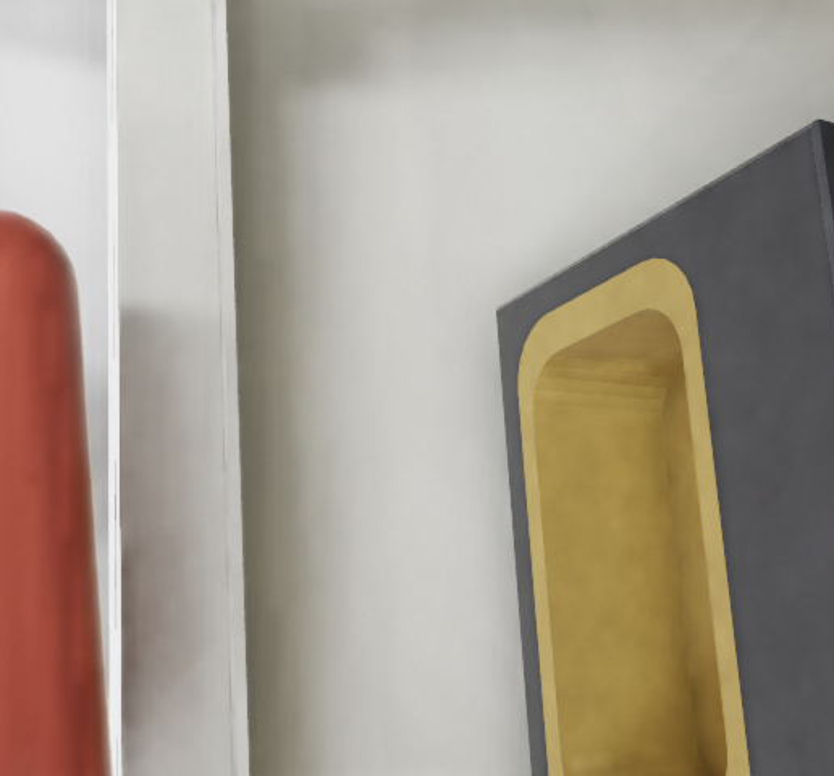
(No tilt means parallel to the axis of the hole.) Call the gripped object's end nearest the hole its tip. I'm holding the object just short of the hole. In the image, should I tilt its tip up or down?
Down

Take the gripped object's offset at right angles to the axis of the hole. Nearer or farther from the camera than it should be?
nearer

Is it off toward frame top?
Yes

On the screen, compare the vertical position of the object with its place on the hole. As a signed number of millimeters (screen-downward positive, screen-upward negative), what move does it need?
+1.2 mm
